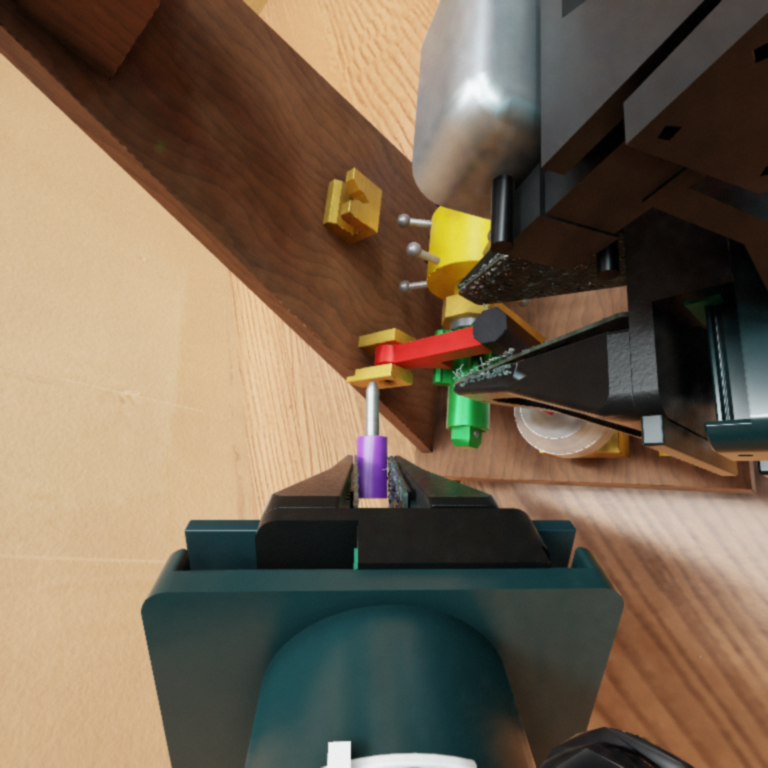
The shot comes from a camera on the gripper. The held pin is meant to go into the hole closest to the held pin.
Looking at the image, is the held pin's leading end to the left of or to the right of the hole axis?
Left

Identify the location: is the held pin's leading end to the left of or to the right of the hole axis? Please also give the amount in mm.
Left, 7.1 mm

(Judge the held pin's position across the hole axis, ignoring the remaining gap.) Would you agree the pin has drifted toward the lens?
Yes

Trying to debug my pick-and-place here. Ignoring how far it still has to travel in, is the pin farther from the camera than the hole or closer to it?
Closer

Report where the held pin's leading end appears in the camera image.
(372, 382)

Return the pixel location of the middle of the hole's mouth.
(388, 382)

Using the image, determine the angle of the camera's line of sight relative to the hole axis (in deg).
75°

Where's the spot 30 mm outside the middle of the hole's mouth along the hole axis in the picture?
(382, 447)

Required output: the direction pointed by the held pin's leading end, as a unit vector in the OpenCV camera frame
[0.00, -0.97, 0.24]

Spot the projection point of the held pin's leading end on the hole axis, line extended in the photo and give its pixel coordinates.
(388, 385)

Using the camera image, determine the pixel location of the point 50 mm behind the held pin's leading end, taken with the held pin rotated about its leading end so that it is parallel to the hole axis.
(361, 495)

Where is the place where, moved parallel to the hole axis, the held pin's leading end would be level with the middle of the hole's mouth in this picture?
(373, 379)
